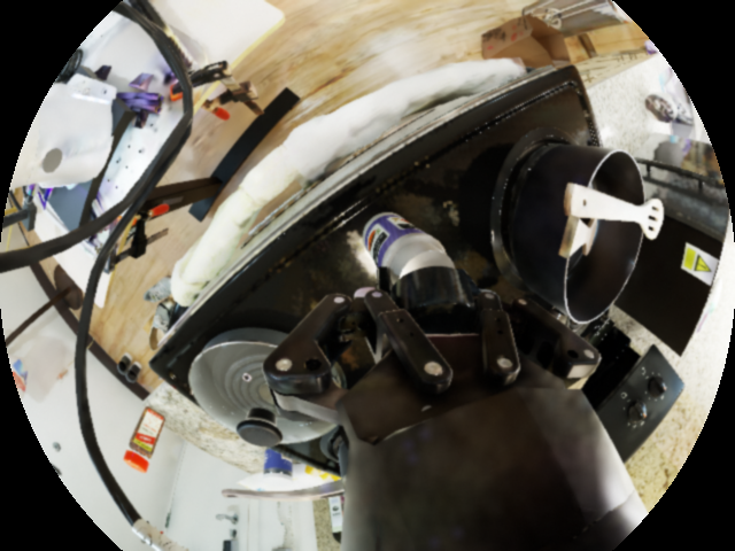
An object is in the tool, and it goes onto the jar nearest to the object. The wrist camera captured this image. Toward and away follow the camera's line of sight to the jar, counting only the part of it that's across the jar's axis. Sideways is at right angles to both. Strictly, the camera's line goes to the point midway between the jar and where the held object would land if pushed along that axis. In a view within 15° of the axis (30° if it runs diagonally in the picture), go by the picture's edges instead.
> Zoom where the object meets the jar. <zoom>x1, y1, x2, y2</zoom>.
<zoom>340, 210, 480, 350</zoom>
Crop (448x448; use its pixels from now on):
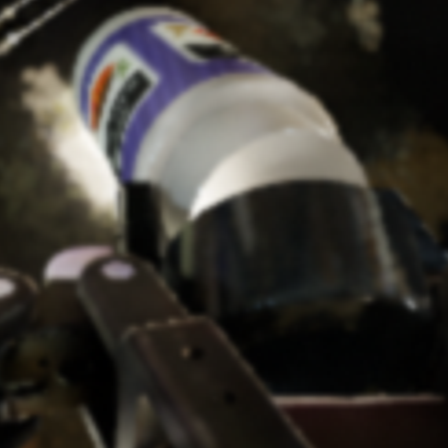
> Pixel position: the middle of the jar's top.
(281, 226)
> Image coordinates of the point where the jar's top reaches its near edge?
(222, 158)
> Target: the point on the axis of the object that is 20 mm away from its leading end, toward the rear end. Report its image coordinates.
(304, 366)
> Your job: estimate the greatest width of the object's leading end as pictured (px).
256 px
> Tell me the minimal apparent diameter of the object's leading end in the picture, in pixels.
151 px
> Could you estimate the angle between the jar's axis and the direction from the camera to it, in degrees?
35°
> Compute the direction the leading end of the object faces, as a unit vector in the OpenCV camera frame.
[0.01, -0.76, 0.65]
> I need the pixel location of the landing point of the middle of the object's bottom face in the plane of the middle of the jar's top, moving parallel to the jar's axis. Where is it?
(257, 227)
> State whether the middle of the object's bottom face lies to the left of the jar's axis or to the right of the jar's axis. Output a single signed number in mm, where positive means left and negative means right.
+3.7
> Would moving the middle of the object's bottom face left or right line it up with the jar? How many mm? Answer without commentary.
right, 3.7 mm
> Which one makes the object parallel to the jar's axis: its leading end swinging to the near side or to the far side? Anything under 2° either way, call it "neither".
far side
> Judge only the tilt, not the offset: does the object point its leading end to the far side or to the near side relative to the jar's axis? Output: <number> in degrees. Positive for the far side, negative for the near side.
-13
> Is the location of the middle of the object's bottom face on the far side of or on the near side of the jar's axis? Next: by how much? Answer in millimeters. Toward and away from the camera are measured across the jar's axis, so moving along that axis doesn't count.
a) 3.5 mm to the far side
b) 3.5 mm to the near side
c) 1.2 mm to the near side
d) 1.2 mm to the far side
b
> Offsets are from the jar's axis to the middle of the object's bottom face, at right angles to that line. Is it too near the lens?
Yes
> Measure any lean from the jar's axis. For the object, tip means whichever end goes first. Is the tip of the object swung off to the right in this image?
Yes.
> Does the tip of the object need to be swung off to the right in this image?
No.
